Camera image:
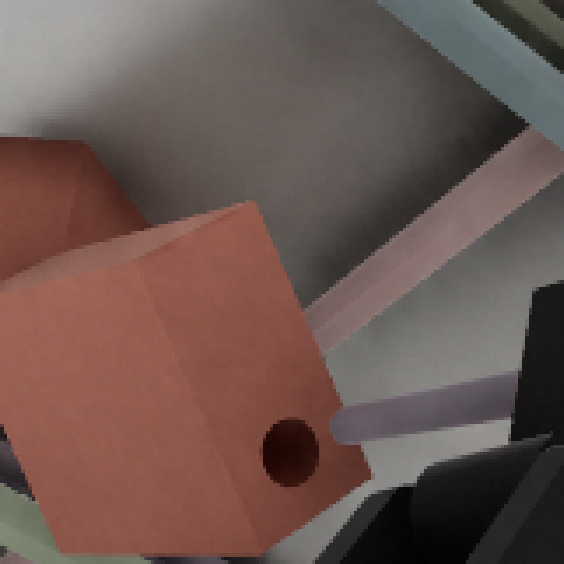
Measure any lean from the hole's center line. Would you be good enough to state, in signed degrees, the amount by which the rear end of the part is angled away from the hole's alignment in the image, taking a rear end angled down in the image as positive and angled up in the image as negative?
-4°
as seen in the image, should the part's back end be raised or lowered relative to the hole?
it should be lowered.
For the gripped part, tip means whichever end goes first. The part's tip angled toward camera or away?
toward
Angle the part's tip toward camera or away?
away
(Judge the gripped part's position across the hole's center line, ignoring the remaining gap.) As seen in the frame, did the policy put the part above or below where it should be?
Above
